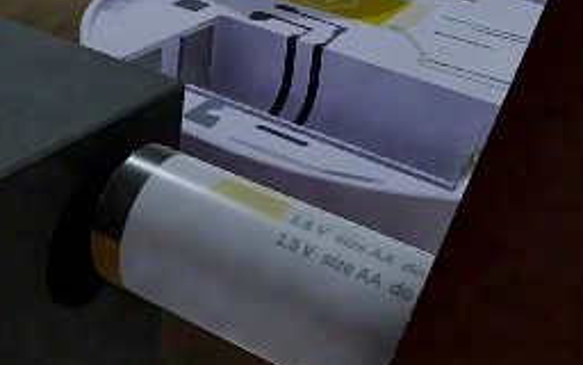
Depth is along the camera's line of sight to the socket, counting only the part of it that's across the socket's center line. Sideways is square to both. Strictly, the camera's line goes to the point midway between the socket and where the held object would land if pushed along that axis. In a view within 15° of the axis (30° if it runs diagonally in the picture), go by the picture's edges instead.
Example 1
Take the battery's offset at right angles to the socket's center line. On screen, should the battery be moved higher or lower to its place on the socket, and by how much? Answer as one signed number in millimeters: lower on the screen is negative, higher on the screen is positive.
-3.9 mm

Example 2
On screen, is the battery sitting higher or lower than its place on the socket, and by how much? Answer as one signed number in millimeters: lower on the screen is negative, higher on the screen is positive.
+3.9 mm
